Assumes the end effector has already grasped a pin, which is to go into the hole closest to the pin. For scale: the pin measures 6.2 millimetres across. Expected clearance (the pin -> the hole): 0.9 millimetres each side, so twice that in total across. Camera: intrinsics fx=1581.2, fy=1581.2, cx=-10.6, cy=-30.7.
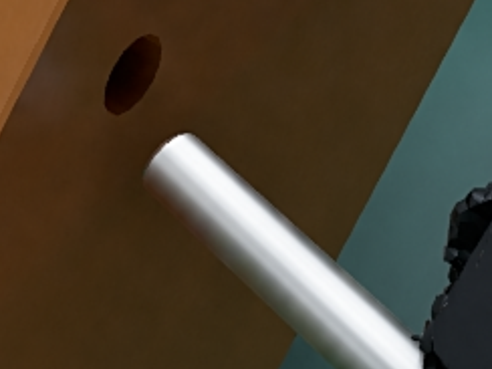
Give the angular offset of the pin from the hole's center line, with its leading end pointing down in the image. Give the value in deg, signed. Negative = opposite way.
-11
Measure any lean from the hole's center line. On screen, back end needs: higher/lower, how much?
Higher, 11°
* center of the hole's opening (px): [133, 74]
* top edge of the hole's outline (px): [156, 35]
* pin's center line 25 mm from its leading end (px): [387, 362]
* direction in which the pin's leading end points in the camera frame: [-0.62, -0.57, 0.54]
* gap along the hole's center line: 0.68 cm
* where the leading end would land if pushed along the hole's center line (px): [103, 120]
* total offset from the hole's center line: 0.48 cm
